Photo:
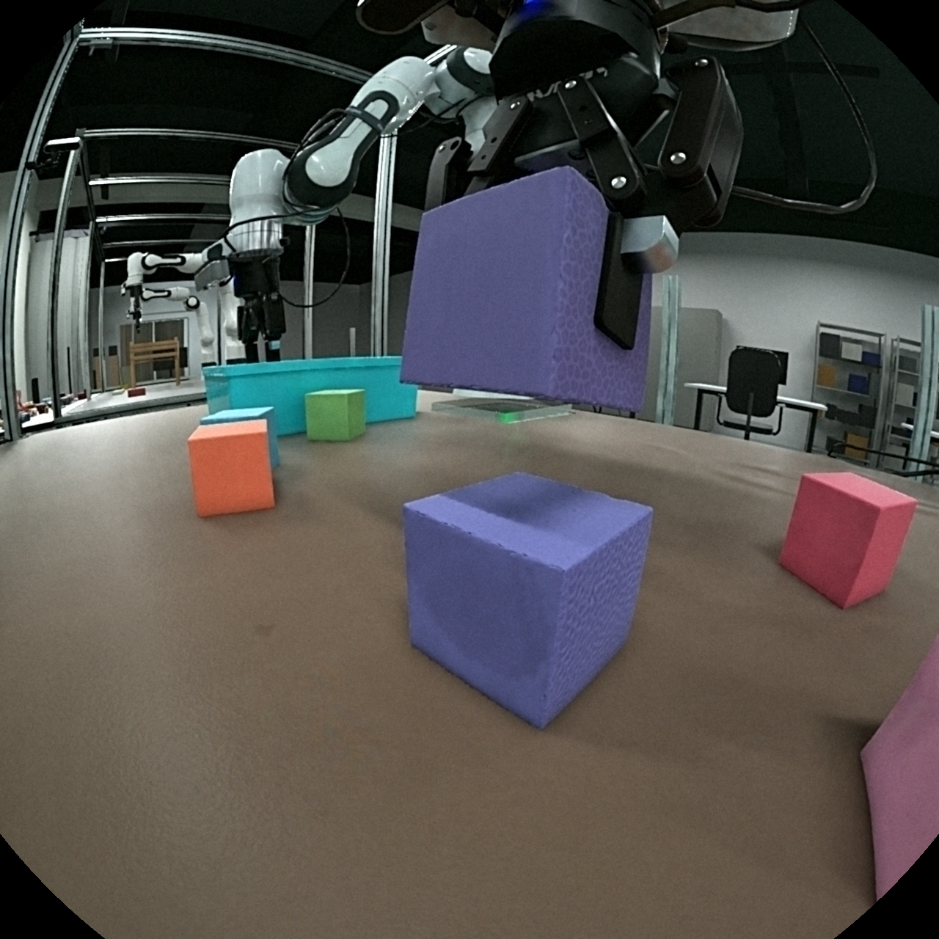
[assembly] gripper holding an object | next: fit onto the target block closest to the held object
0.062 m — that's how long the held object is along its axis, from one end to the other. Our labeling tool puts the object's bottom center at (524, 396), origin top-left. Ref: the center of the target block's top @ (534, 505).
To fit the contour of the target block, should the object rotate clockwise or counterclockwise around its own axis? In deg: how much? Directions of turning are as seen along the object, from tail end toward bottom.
Counterclockwise, 1.1 degrees

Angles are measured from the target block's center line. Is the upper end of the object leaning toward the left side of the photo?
No

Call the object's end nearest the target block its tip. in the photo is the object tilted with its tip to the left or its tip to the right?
left

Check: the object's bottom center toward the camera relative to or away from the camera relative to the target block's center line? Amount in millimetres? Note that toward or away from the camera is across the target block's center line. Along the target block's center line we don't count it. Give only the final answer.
Away, 9 mm

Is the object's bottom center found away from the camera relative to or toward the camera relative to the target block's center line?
Away

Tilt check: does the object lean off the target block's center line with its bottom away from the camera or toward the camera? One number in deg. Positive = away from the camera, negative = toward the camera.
-5.5

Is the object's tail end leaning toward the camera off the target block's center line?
No

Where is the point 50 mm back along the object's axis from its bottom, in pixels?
(539, 252)

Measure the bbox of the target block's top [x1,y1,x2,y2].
[400, 469, 655, 573]

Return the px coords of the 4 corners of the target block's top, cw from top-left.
(400, 502), (518, 469), (655, 506), (562, 573)

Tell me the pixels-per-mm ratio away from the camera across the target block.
1.1

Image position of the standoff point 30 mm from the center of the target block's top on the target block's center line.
(540, 413)

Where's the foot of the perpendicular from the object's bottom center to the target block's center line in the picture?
(541, 400)

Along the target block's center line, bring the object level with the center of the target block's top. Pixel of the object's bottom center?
(519, 495)

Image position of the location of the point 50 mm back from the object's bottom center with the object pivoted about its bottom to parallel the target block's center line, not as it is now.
(528, 247)

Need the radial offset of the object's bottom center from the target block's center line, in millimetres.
10 mm
